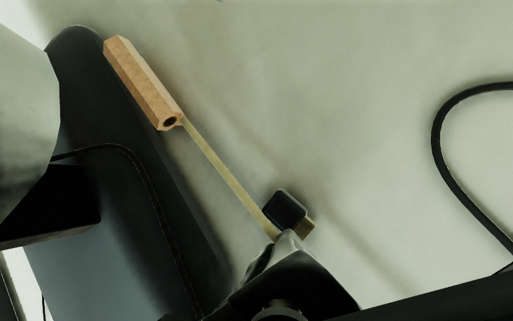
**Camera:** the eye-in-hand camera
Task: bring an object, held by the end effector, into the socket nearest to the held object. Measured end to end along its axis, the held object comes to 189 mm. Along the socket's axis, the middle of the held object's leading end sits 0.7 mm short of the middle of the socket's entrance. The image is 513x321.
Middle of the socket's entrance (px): (169, 121)
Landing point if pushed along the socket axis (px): (182, 118)
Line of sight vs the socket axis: 61°
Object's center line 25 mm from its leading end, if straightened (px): (207, 152)
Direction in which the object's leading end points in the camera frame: [-0.62, -0.73, 0.31]
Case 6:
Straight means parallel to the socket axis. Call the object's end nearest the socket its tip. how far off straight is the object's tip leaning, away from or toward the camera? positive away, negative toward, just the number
+6°
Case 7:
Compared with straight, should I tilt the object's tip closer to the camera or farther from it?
Closer to the camera.
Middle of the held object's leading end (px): (182, 119)
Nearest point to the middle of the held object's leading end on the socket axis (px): (170, 122)
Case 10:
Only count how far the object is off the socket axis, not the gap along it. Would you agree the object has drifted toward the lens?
No
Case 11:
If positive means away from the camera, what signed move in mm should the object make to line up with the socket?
-4.4 mm
